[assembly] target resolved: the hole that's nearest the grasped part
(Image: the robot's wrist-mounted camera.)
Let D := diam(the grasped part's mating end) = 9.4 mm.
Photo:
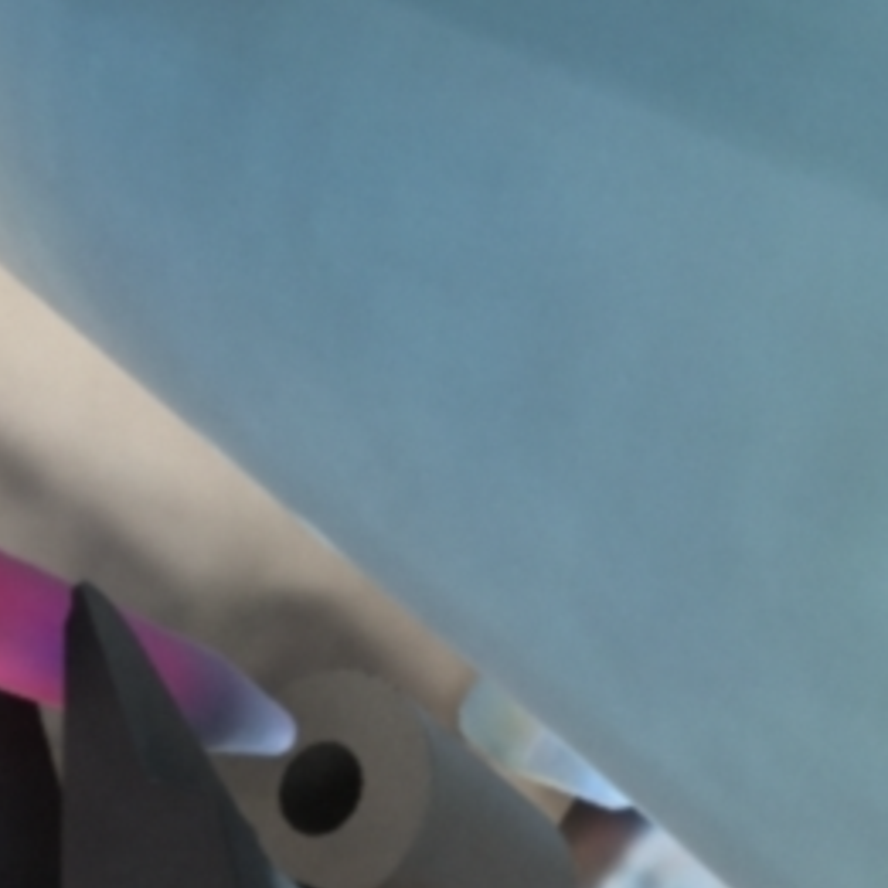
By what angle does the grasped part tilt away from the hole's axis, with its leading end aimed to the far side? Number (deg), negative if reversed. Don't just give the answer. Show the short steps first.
If it were straight, the grasped part would be seen about 36° from end-on
It's seen about 27° from end-on
Its rear end leans 36 - 27 = 9° to the near side, so its leading end points to the far side
Final answer: 9

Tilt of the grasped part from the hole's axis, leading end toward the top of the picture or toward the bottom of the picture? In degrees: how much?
6° up
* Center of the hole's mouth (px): [320, 788]
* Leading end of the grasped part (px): [276, 732]
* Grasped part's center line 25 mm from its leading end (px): [163, 685]
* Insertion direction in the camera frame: [0.49, 0.56, 0.67]

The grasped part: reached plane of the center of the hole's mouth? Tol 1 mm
No
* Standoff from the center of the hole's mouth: 11.7 mm
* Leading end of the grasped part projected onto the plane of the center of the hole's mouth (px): [329, 771]
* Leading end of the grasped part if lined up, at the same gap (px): [267, 749]
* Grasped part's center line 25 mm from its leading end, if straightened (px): [148, 638]
